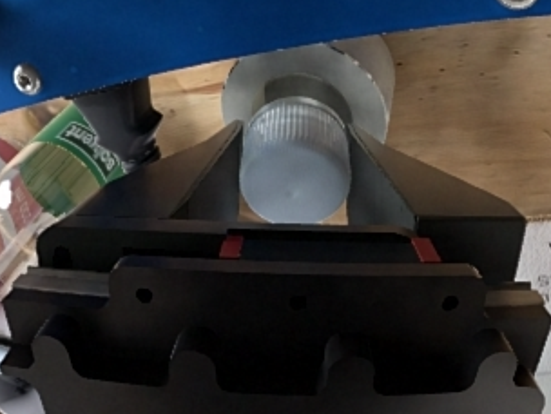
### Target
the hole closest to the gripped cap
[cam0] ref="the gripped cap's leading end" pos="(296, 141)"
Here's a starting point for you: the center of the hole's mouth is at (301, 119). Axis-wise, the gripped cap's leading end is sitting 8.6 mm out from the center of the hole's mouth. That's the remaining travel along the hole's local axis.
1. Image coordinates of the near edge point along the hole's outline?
(319, 77)
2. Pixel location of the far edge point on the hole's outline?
(284, 157)
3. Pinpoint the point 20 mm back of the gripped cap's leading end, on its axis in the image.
(295, 180)
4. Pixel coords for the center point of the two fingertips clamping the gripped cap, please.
(295, 164)
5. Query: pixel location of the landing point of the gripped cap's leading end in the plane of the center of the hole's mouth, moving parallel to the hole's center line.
(302, 127)
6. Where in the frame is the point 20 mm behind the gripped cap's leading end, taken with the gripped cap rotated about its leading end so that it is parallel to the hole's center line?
(279, 179)
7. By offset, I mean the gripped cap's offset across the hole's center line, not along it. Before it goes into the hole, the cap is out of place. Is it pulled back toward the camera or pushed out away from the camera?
Pushed out
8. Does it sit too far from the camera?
Yes.
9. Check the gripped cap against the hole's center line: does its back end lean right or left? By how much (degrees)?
Right, 11.8°
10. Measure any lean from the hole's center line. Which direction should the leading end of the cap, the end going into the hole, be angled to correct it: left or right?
right
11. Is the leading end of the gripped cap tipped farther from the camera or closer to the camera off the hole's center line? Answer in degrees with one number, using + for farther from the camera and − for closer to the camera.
5.0
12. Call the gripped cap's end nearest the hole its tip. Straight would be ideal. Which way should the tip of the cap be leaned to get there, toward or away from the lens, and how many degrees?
Toward the lens, 5.0°
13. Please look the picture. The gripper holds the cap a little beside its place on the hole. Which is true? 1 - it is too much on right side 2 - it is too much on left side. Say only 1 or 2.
1
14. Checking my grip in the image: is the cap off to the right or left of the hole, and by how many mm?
Right, 1.4 mm
